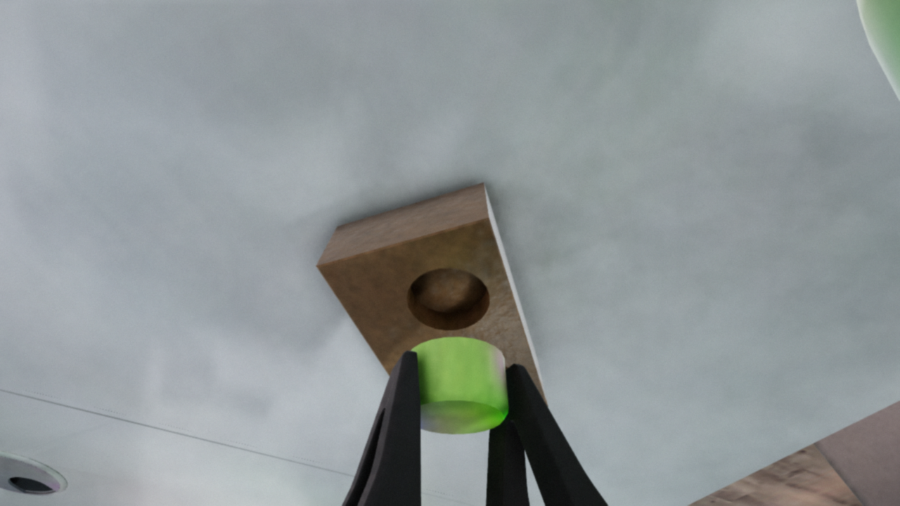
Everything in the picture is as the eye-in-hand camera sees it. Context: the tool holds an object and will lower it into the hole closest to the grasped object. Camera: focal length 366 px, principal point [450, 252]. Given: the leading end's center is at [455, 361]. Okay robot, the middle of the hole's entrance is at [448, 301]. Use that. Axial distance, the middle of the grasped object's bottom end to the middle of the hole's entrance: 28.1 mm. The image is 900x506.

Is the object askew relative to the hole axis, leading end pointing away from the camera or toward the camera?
Toward
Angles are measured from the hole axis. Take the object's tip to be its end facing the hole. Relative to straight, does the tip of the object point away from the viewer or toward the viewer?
toward
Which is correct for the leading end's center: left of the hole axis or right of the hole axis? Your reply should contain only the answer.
Right
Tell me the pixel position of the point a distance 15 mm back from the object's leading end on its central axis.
[455, 411]
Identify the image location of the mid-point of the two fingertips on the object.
[458, 364]
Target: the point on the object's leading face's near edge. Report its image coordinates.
[456, 336]
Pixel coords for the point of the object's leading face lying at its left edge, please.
[406, 361]
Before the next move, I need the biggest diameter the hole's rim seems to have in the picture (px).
83 px
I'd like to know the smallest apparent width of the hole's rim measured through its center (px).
62 px
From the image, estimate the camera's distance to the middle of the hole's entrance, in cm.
13.8 cm
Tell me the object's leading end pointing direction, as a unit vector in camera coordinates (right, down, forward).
[0.01, -0.73, 0.68]
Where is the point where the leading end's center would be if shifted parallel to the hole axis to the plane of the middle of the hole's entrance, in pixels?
[455, 301]
